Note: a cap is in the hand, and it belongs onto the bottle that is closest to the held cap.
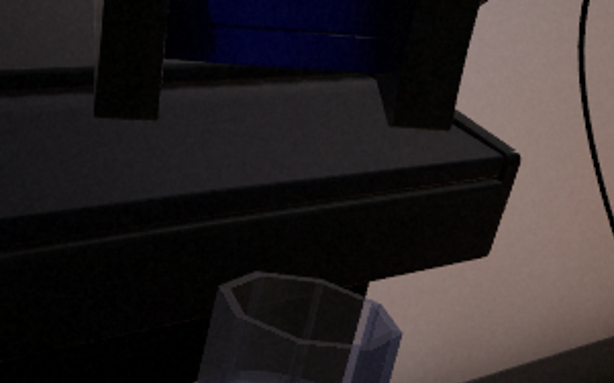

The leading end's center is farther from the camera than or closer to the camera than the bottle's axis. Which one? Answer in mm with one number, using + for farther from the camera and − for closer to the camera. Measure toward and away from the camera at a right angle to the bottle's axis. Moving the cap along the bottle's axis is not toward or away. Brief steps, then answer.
Leading end at (272, 65), bottle at (311, 309)
Gap along the axis ≈ 29.1 mm
Pushed straight on, it lands at (221, 282)
Its miss has a component of 4.4 px farther from the camera
Scale that way ≈ 2.8 px/mm
Offset = 4.4 / 2.8 = 1.6 mm
So: 1.6
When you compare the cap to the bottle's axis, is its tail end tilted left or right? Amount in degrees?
11° left
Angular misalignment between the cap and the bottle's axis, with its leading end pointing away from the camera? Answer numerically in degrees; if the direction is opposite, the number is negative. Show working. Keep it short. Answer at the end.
If it were straight, the cap would be seen about 76° from end-on
It's seen about 89° from end-on
Its tail end leans 89 - 76 = 13° farther from the camera, so its leading end points closer to the camera
So: -13
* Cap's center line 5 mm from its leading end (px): (274, 23)
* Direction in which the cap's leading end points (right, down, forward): [-0.07, 0.99, 0.15]
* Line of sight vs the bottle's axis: 69°
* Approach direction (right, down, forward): [-0.27, 0.90, 0.34]
